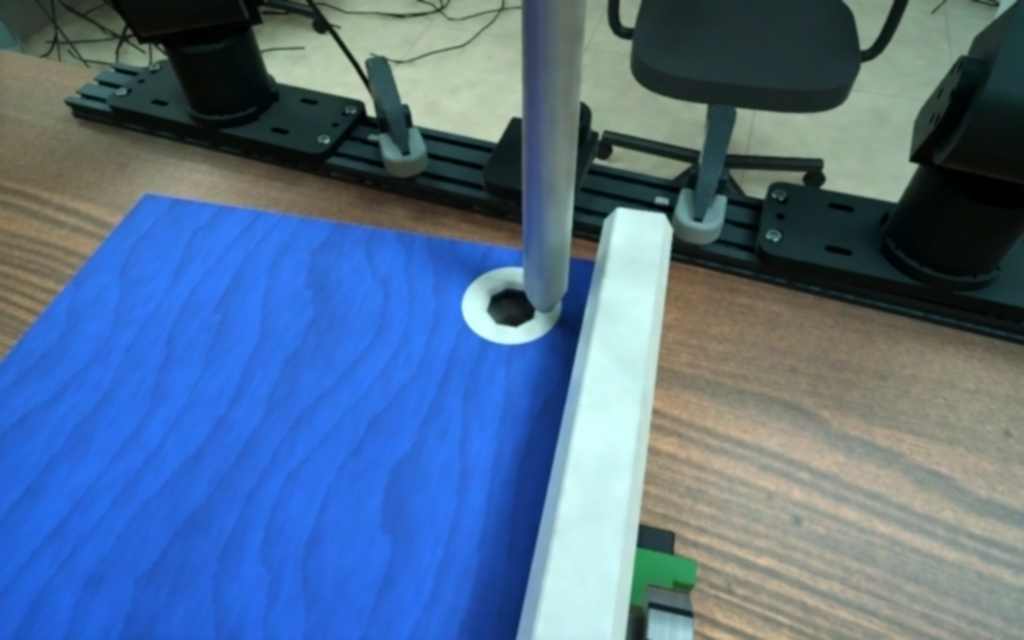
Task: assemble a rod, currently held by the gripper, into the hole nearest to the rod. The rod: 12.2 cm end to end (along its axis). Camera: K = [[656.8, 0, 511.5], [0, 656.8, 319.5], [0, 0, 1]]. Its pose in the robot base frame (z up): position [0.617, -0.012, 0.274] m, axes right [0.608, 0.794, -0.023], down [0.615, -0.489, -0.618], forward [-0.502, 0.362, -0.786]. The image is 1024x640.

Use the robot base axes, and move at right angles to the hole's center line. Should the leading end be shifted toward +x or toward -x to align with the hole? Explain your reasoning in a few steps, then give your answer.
Move to the right ≈ -5.8 mm, along [0.62, 0.79, 0.00]
Move away from the viewer ≈ 2.4 mm, along [-0.79, 0.62, 0.00]
x: -5.8 × 0.62 + 2.4 × -0.79 = -5.5 mm
So: -x

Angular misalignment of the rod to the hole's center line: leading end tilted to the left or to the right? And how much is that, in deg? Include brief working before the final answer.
Leading end at (544, 307)
50 mm back along its center line: (553, 28)
If it were straight, that would be at (551, 36)
The difference has a component of 2.2 px to the right
At about 8.49 px/mm, that's 2.2 / 8.49 = 0.3 mm
Its top leans asin(0.3 / 50) = 0° that way
So: 0°

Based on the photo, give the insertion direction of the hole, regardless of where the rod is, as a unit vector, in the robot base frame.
[0.00, 0.00, -1.00]

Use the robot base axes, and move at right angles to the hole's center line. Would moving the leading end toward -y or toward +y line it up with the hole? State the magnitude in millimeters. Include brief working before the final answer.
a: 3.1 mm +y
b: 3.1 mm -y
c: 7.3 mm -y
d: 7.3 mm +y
Move to the right ≈ -5.8 mm, along [0.62, 0.79, 0.00]
Move away from the viewer ≈ 2.4 mm, along [-0.79, 0.62, 0.00]
y: -5.8 × 0.79 + 2.4 × 0.62 = -3.1 mm
So: b

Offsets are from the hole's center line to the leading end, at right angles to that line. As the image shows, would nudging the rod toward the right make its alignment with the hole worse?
Yes

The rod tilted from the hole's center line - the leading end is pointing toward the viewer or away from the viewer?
Toward

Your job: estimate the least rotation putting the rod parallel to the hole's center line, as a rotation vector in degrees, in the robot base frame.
[2, 2, 0]

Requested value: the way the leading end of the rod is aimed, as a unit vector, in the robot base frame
[0.03, -0.03, -1.00]

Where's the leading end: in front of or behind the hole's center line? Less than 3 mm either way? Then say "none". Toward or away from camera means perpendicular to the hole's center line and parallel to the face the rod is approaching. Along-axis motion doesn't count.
none
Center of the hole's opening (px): (511, 303)
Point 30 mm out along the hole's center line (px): (507, 172)
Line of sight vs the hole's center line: 40°
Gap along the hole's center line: 1.9 mm
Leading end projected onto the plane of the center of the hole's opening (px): (544, 314)
